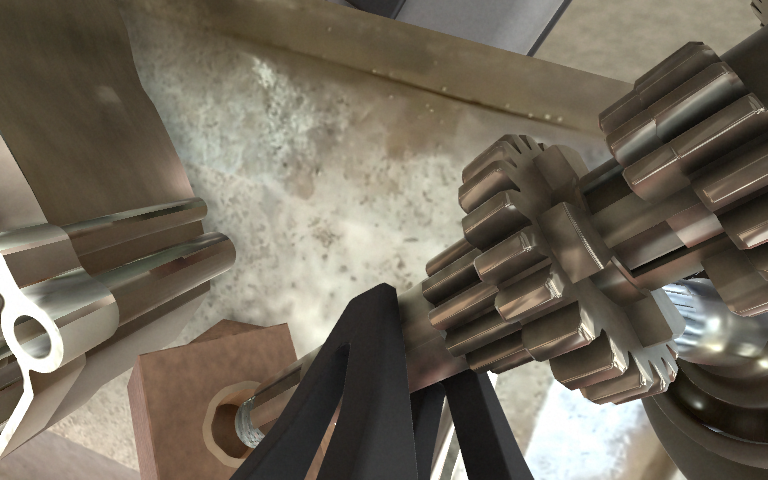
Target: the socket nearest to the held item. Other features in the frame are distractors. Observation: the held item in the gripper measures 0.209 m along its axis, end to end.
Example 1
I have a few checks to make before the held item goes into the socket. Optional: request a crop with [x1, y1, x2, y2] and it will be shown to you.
[200, 350, 330, 480]
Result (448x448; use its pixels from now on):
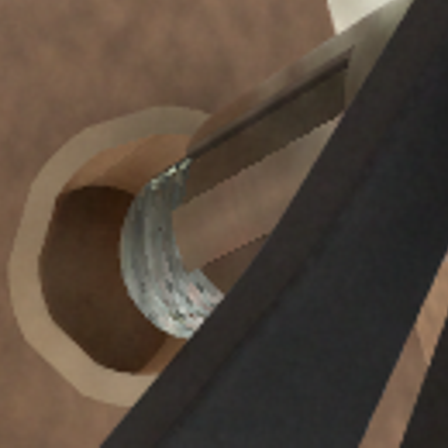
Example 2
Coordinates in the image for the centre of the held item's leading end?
(197, 249)
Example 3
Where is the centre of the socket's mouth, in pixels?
(156, 249)
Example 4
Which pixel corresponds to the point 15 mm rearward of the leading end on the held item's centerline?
(269, 211)
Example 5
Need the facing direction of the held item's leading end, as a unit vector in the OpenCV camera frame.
[-0.63, 0.49, 0.61]
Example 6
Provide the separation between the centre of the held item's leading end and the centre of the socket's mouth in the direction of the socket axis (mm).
2 mm
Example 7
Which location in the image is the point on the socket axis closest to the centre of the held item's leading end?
(162, 246)
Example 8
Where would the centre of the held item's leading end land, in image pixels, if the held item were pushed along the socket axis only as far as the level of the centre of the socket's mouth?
(190, 252)
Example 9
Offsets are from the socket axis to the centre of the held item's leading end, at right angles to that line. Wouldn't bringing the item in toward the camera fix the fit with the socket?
Yes
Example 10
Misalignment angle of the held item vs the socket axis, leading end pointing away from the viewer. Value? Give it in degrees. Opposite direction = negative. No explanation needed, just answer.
-11
